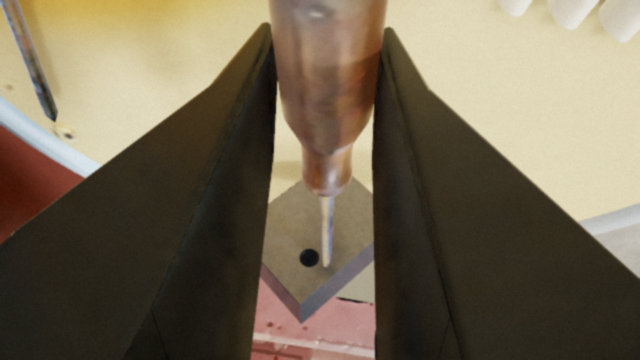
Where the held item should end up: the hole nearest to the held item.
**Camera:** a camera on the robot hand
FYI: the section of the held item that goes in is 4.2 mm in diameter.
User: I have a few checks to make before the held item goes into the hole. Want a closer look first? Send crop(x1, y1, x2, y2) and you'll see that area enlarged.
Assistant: crop(260, 200, 360, 300)
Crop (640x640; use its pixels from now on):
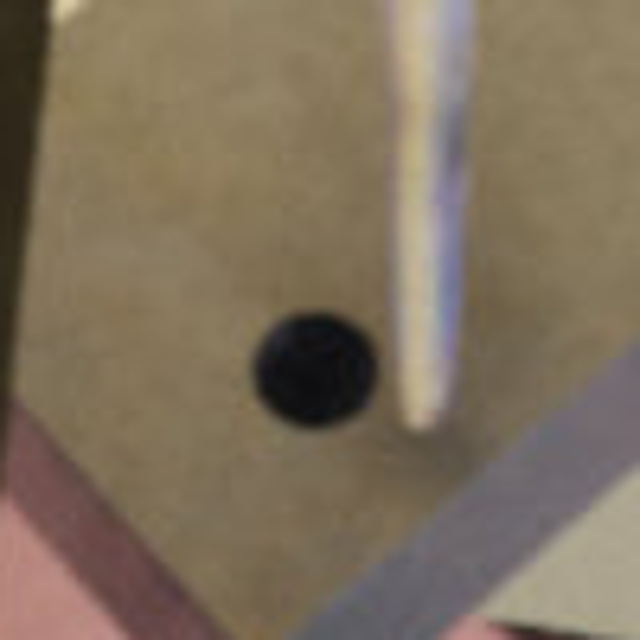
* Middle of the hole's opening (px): (315, 369)
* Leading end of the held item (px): (424, 399)
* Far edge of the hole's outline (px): (316, 311)
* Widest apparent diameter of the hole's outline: 127 px
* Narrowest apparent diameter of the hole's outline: 116 px
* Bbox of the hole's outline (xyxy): [252, 312, 378, 428]
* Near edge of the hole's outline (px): (314, 429)
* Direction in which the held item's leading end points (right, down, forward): [0.01, 0.48, 0.88]
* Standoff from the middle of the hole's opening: 2 mm
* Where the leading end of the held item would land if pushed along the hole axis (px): (423, 408)

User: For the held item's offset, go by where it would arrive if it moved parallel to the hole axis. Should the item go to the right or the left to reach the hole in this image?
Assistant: The left

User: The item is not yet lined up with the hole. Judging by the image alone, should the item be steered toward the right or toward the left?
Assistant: Toward the left

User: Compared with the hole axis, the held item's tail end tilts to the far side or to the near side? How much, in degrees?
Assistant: Near side, 5°

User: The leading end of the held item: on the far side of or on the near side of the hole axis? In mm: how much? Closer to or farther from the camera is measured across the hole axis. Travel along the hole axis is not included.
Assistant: Near side, 3 mm

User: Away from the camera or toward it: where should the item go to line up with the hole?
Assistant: Away from it
